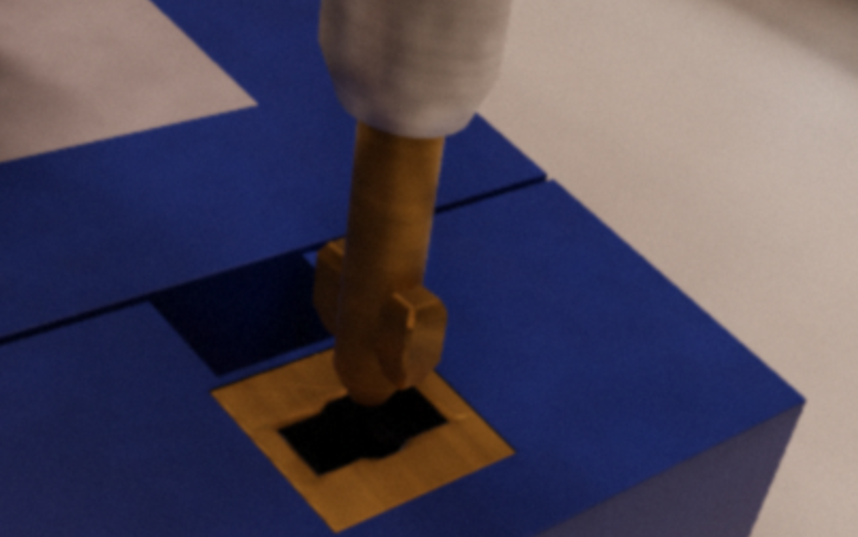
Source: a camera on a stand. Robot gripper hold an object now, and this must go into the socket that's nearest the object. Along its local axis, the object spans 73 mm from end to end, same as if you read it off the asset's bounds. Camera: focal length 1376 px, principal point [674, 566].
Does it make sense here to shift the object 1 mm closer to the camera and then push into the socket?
No. That move goes the wrong way. Swing the object's back end 5.1° closer to the camera, pivoting on its lower end. Shift the object 1 mm farther from the camera. Then guide it straight in.
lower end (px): [367, 396]
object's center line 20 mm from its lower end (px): [395, 173]
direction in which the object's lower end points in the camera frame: [-0.25, 0.71, 0.66]
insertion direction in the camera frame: [-0.24, 0.65, 0.72]
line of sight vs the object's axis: 52.6°
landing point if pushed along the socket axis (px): [364, 426]
